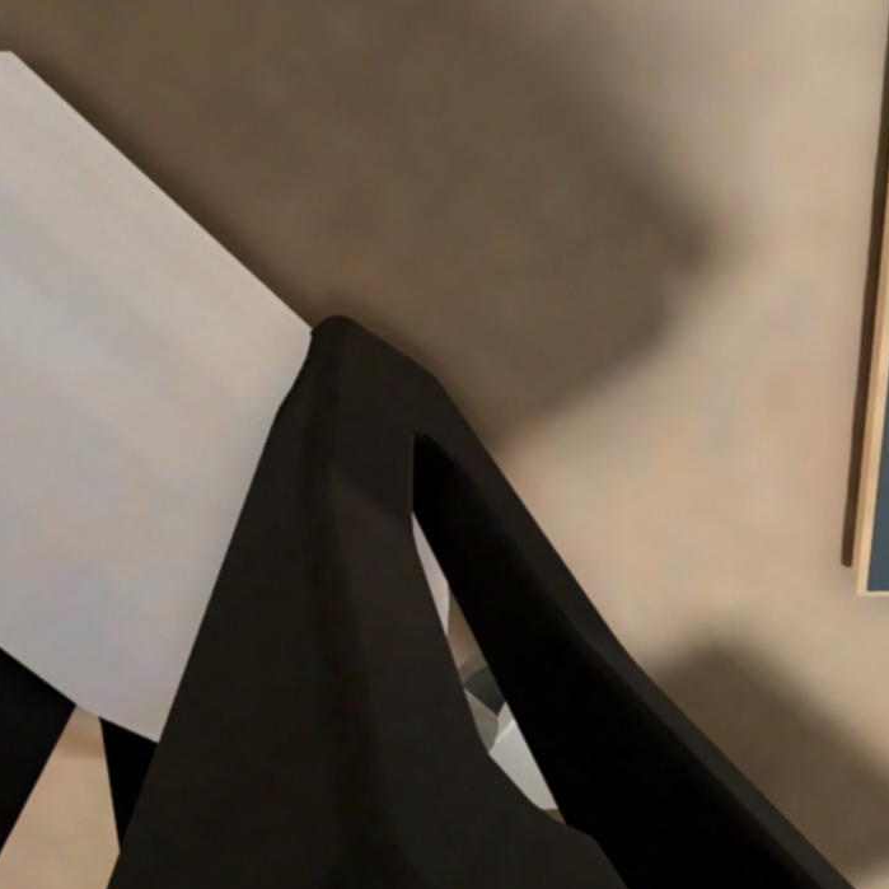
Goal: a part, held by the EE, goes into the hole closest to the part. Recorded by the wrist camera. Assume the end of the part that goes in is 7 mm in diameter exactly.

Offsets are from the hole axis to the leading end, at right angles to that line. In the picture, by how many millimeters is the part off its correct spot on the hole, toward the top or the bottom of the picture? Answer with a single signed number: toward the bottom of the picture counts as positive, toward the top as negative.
+3.8 mm
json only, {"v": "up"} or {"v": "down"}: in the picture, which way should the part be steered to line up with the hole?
{"v": "up"}
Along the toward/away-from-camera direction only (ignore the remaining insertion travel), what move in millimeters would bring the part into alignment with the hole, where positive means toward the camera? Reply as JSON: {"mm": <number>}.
{"mm": -4.5}
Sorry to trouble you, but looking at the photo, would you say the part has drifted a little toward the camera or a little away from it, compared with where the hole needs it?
toward
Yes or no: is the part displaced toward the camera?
Yes
